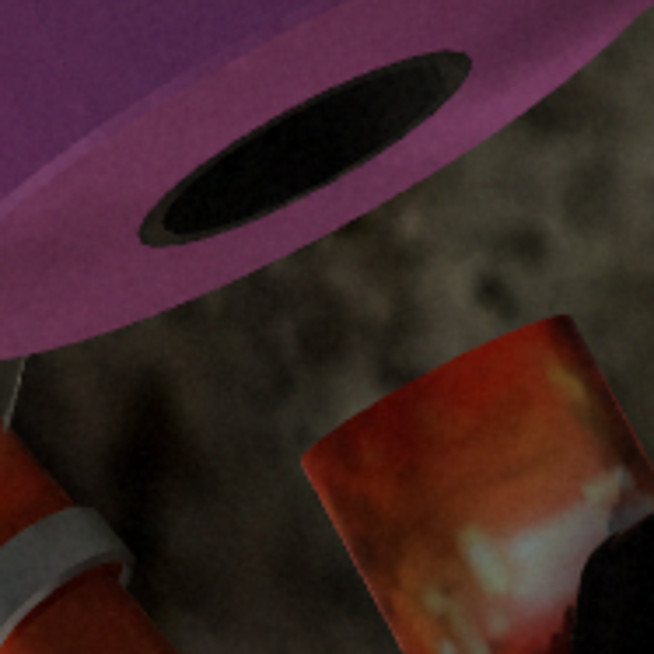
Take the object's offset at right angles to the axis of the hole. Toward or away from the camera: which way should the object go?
Toward the camera
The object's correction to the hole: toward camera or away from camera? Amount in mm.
Toward camera, 2 mm.
